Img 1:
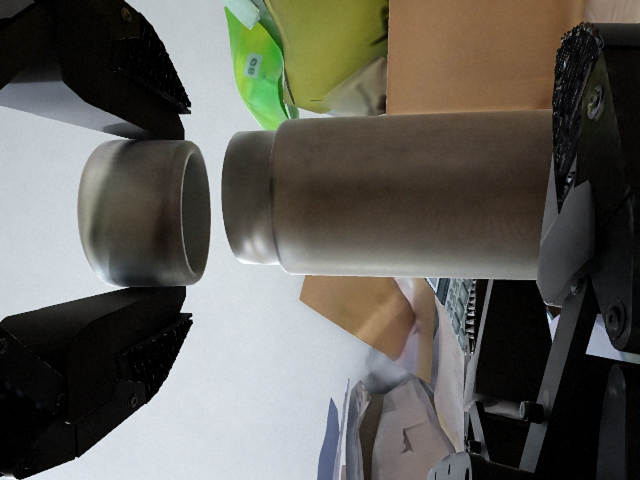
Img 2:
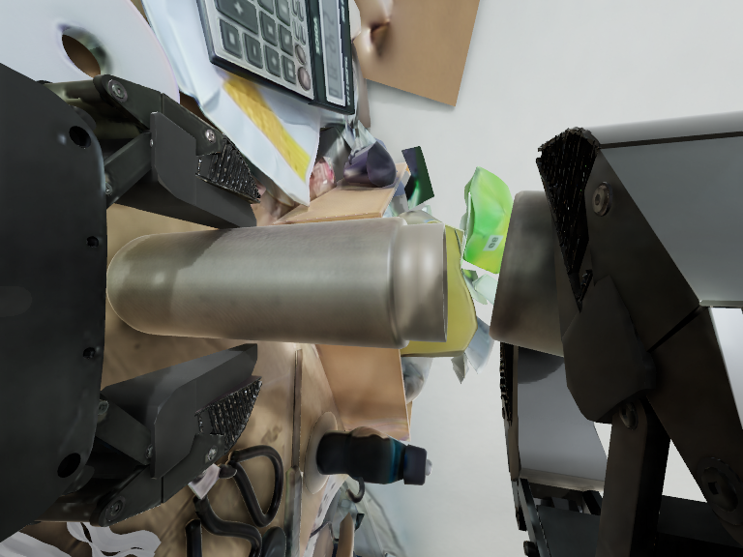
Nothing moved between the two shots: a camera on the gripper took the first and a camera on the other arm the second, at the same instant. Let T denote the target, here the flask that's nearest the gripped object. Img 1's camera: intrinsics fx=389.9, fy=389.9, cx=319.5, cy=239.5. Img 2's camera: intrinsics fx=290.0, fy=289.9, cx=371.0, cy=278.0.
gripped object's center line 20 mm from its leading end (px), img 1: (150, 213)
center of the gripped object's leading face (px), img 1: (197, 213)
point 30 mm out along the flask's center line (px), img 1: (178, 199)
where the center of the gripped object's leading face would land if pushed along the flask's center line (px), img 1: (249, 213)
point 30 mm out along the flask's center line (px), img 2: (518, 282)
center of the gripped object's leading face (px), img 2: (502, 266)
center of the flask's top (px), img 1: (245, 198)
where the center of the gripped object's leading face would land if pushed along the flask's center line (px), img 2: (445, 267)
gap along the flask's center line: 0.0233 m
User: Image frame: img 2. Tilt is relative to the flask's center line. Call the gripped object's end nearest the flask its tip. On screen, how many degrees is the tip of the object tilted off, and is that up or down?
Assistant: 11°, up
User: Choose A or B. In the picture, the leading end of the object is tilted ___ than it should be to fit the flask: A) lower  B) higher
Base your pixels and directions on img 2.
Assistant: B
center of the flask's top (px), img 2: (445, 283)
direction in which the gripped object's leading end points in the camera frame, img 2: [-0.90, -0.17, 0.41]
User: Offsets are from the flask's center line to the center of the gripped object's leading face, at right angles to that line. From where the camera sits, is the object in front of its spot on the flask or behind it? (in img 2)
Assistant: in front
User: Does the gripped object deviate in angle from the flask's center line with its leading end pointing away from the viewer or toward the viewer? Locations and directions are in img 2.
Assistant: away
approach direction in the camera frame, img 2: [-0.96, 0.02, 0.29]
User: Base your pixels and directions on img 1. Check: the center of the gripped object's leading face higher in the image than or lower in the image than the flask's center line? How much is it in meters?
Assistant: 0.0061 m lower
